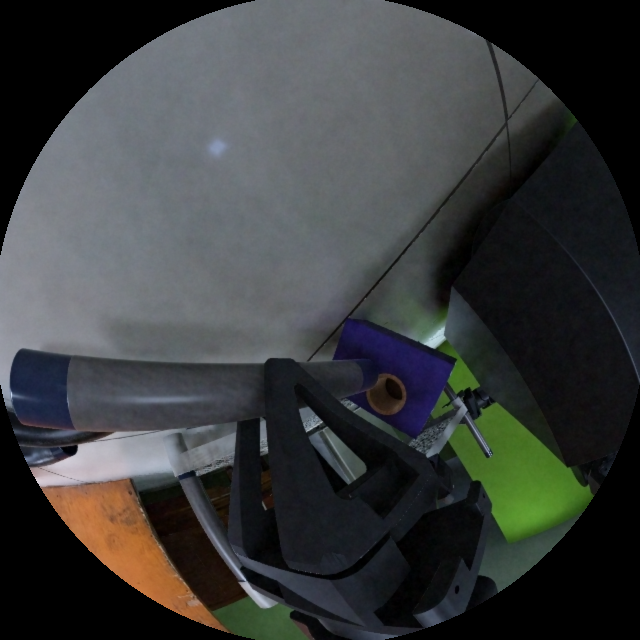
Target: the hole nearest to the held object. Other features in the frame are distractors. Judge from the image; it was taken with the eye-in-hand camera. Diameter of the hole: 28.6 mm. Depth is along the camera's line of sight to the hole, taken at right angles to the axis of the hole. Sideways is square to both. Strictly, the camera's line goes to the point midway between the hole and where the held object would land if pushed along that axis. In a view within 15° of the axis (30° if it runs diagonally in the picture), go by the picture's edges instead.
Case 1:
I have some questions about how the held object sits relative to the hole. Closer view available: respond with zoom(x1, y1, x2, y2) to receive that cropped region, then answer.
zoom(300, 290, 440, 430)
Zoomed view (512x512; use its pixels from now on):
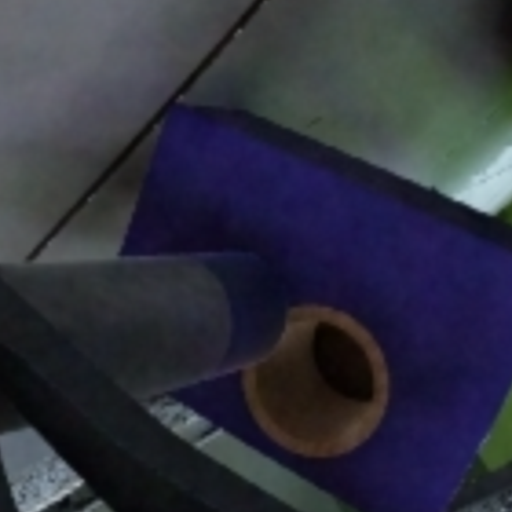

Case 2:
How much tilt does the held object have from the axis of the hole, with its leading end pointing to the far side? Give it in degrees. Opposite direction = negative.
-1

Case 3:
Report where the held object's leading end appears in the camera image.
[235, 309]

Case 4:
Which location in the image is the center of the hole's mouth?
[313, 382]

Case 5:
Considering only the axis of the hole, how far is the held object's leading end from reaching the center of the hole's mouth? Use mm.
20.9 mm

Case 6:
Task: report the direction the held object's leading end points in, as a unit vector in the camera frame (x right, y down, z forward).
[0.66, 0.11, 0.74]

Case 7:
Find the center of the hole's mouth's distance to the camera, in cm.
18.8 cm

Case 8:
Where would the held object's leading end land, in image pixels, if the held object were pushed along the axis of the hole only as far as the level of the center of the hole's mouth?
[277, 294]

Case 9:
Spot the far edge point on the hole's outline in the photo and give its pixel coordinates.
[262, 406]
